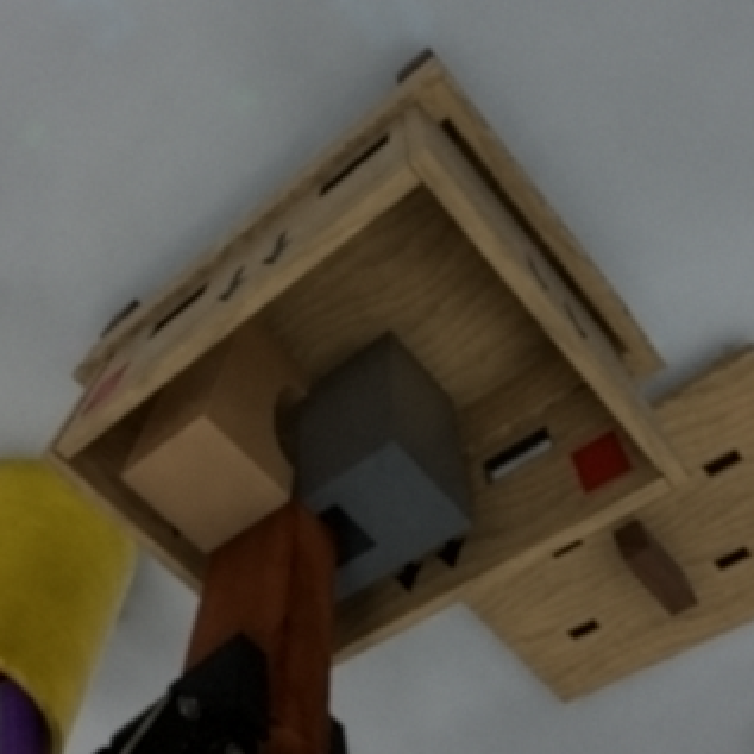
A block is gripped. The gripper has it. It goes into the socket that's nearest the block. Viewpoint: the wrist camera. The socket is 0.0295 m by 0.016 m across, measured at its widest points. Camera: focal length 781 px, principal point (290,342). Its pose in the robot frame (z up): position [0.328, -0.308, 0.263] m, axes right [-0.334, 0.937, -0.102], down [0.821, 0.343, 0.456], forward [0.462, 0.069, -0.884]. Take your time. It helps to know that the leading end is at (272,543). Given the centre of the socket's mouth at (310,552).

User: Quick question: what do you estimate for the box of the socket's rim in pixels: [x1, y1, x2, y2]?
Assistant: [245, 502, 379, 598]
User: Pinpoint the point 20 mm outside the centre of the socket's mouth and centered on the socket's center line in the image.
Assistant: (303,614)
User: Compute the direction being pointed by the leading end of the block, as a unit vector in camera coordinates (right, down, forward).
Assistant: [0.08, -0.45, 0.89]
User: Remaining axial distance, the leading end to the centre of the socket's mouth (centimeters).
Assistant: 0.1 cm
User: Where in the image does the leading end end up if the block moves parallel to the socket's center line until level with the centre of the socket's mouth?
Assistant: (273,540)
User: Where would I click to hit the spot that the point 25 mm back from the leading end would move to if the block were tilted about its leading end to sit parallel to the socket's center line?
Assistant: (258,623)
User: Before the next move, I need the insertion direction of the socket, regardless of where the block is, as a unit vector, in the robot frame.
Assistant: [0.00, 0.00, -1.00]
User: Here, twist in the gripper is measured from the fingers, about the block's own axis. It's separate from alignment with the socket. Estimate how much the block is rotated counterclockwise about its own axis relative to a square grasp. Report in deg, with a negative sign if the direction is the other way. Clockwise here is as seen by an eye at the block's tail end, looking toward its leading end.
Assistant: -1
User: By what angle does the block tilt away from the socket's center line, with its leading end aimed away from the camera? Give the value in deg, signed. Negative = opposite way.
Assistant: 1
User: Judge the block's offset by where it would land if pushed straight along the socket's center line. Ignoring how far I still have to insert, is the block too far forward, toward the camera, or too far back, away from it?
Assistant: It's too far forward.
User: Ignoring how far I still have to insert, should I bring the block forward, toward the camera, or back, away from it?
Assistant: I should bring it back.
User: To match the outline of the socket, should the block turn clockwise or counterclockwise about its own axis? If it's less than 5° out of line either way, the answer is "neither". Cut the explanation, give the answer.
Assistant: neither
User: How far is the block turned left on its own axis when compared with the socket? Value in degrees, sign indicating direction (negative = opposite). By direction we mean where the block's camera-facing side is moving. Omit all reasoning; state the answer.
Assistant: -1
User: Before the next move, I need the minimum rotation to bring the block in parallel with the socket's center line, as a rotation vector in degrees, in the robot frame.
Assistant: [1, 1, 0]
